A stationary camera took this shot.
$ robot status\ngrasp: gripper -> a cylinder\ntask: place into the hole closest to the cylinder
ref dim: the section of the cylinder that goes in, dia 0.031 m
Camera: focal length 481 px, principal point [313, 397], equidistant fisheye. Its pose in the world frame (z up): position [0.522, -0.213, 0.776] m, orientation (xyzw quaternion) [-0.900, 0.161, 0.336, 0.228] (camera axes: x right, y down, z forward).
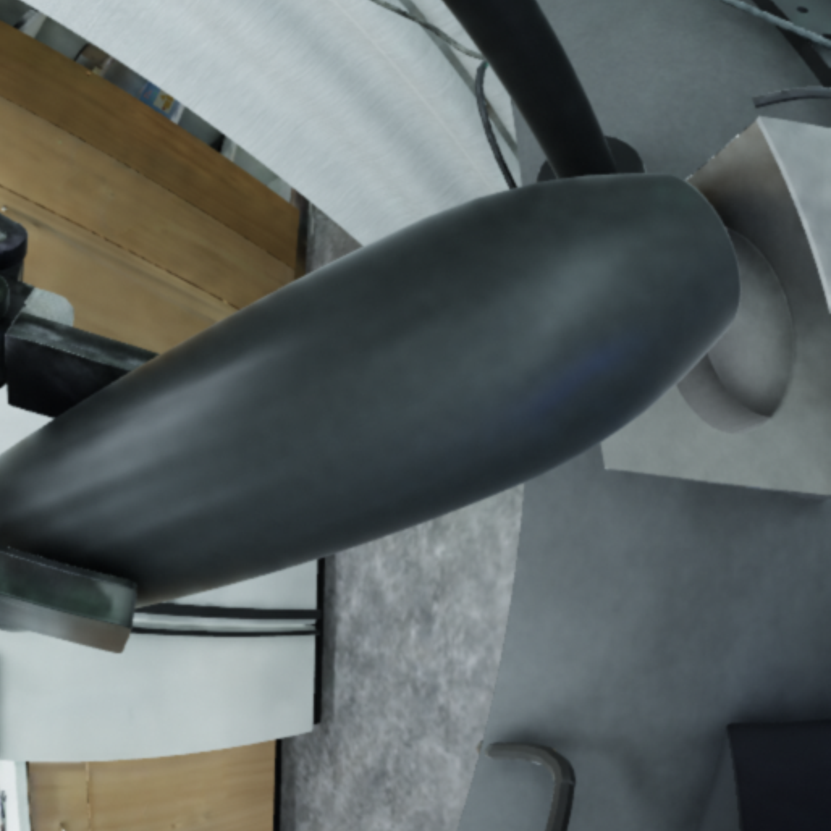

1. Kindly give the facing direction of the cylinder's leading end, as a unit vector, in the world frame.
[0.96, 0.07, -0.29]
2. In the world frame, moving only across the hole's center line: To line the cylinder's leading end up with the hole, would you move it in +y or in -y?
-y
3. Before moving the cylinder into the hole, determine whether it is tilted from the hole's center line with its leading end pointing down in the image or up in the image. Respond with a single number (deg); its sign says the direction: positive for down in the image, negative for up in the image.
-12
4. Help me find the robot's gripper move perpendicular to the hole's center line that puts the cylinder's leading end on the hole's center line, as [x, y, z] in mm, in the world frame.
[-5.2, -8.6, -8.1]
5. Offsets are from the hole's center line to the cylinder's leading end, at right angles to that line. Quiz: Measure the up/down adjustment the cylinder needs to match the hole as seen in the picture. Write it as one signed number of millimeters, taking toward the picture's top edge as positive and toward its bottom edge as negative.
-12.6 mm
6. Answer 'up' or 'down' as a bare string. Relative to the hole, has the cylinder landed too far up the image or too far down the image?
up
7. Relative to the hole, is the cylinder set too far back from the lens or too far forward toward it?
Too far forward toward the lens, 3.1 mm.
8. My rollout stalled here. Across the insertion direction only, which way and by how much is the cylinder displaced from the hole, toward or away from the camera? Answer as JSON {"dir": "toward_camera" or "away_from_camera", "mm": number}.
{"dir": "toward_camera", "mm": 3.1}
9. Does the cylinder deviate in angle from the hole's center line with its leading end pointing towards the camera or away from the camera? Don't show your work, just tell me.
towards
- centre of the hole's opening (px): [716, 330]
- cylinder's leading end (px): [693, 250]
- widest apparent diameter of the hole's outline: 212 px
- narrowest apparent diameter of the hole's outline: 132 px
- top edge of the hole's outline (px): [694, 226]
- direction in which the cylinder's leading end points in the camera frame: [0.88, -0.39, -0.28]
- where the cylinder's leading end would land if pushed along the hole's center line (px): [712, 248]
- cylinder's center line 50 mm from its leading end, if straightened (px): [374, 305]
